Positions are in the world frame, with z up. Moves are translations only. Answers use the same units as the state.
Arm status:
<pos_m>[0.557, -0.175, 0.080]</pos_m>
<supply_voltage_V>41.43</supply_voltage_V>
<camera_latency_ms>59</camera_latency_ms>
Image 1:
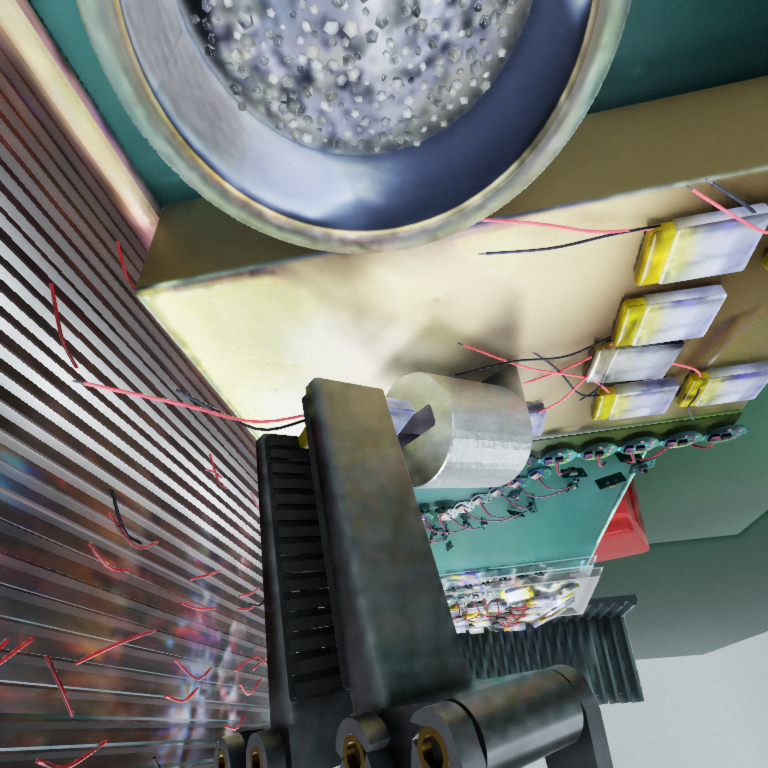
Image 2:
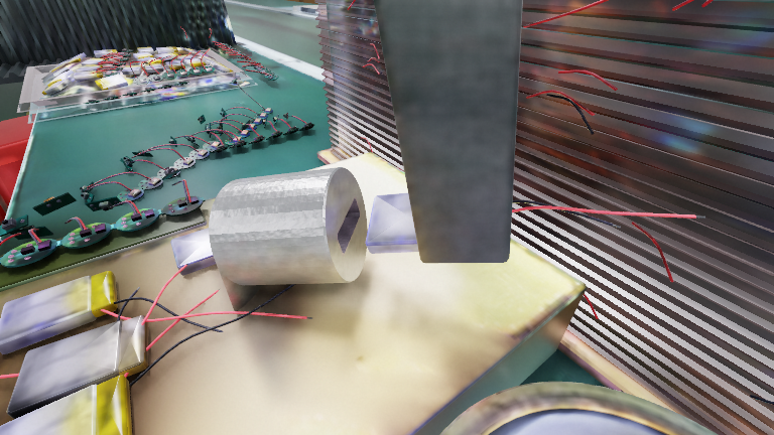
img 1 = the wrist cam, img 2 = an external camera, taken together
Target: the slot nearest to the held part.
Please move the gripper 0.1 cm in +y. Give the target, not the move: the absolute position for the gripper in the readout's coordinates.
[0.557, -0.174, 0.080]
